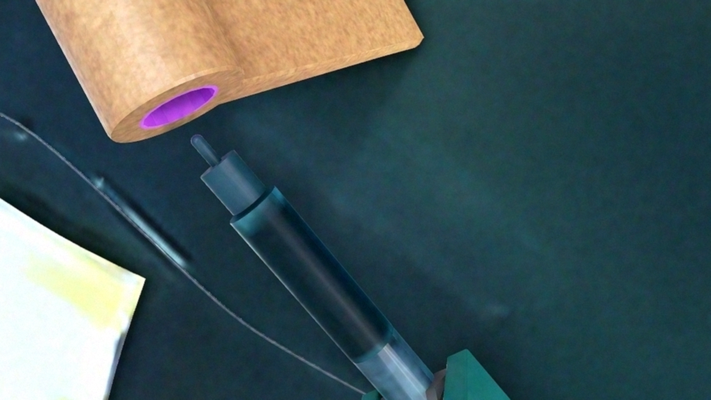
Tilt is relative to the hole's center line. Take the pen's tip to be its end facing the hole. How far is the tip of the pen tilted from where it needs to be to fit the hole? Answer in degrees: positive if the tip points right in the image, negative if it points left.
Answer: -13°
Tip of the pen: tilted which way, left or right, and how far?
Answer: 13° to the left
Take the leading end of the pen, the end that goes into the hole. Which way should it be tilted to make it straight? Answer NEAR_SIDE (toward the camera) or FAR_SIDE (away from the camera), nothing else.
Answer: FAR_SIDE
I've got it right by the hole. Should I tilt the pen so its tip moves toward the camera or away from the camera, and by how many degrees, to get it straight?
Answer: Tip away from the camera, 14°
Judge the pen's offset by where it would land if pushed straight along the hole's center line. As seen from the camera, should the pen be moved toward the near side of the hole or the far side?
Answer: near
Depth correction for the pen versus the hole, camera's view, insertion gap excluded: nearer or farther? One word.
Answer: nearer
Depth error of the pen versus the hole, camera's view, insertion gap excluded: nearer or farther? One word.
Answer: farther
